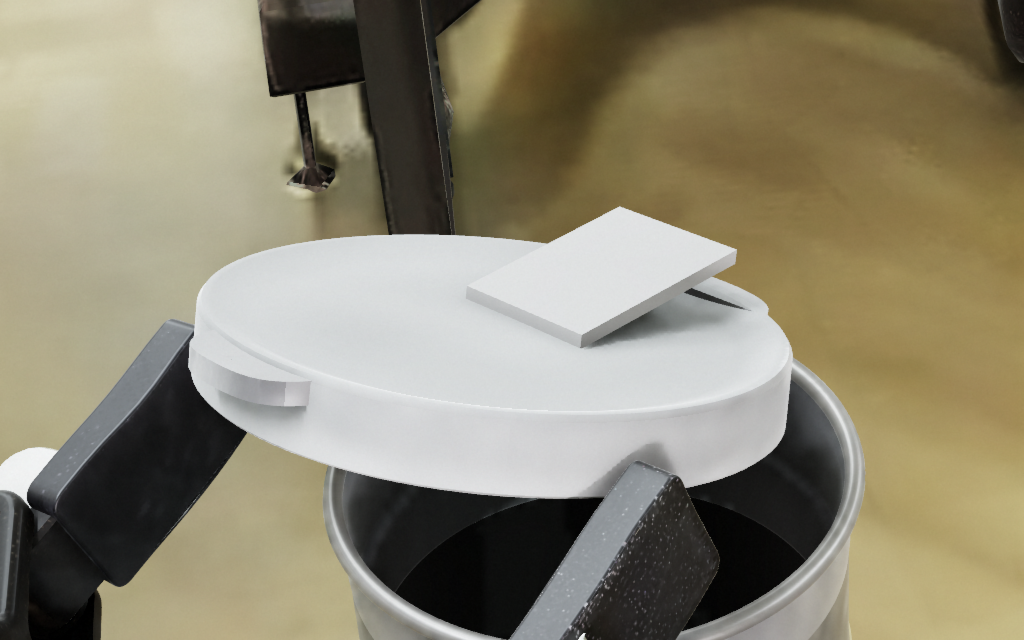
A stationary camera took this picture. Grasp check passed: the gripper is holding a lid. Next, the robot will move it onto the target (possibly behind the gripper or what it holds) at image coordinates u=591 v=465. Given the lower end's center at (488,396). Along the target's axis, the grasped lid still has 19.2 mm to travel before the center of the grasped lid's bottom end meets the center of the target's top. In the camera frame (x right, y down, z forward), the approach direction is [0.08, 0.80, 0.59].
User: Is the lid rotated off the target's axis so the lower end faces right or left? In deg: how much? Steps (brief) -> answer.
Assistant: Lower end at (488,396)
20 mm back along its center line: (501,265)
If it were straight, that would be at (476,285)
The difference has a component of 26.4 px right
At about 6.98 px/mm, that's 26.4 / 6.98 = 3.8 mm
Its top leans asin(3.8 / 20) = 11° that way, so its lower end points left
=> left, 11°
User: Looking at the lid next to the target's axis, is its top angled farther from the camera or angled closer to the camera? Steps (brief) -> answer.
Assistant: If it were straight, the lid would be seen about 52° from end-on
It's seen about 71° from end-on
Its top leans 71 - 52 = 19° farther from the camera, so its lower end points closer to the camera
=> farther
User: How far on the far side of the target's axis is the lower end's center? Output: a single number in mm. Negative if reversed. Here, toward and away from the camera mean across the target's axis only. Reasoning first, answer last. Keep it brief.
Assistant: Lower end at (488,396), target at (591,465)
Gap along the axis ≈ 19.2 mm
Pushed straight on, it lands at (499,495)
Its miss has a component of 22.0 px closer to the camera
Scale that way ≈ 4.22 px/mm
Offset = 22.0 / 4.22 = 5.2 mm
=> -5.2
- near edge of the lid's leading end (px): (514,504)
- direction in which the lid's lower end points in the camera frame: [-0.10, 0.95, 0.29]
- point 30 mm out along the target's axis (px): (578,306)
